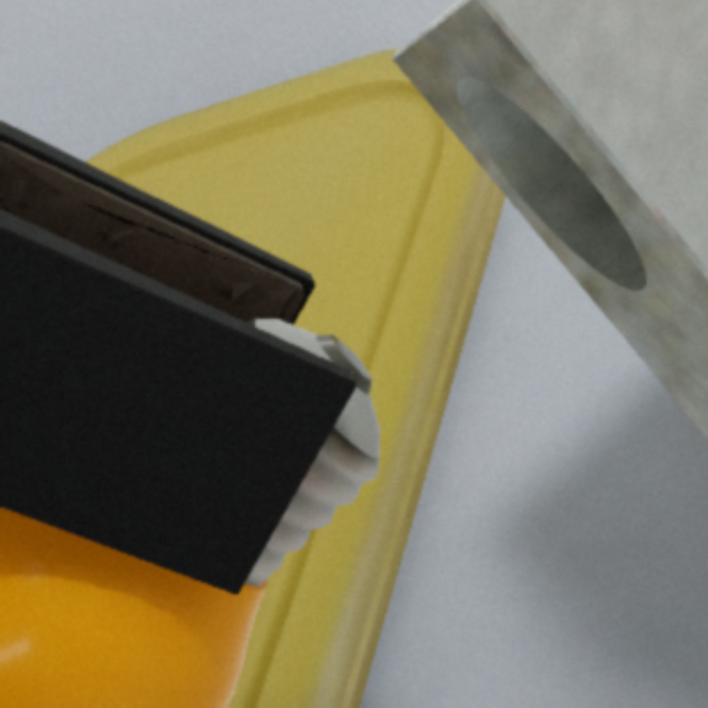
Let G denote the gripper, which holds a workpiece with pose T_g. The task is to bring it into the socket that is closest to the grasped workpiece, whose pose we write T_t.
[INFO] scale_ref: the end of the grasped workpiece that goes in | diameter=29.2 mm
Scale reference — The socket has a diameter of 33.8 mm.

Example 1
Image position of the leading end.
[355, 354]
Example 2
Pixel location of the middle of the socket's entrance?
[549, 185]
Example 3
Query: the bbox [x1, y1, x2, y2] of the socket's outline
[456, 77, 646, 290]
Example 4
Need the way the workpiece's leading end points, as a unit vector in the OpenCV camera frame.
[0.74, -0.67, 0.05]
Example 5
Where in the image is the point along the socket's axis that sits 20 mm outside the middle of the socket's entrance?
[426, 293]
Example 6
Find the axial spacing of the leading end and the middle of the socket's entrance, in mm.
31.3 mm
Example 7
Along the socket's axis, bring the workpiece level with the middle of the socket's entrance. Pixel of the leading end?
[555, 179]
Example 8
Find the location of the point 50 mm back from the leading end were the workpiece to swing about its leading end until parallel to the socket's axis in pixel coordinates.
[2, 663]
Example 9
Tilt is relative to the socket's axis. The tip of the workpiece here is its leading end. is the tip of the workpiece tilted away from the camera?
no
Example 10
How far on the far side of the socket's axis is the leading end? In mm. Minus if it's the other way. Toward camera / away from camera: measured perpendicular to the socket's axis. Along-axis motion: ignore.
-4.1
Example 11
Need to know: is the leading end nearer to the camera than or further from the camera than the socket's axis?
Nearer
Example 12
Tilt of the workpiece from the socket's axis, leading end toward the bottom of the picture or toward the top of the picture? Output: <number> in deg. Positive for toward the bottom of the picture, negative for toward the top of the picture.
-1
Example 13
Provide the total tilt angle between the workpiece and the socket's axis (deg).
13°
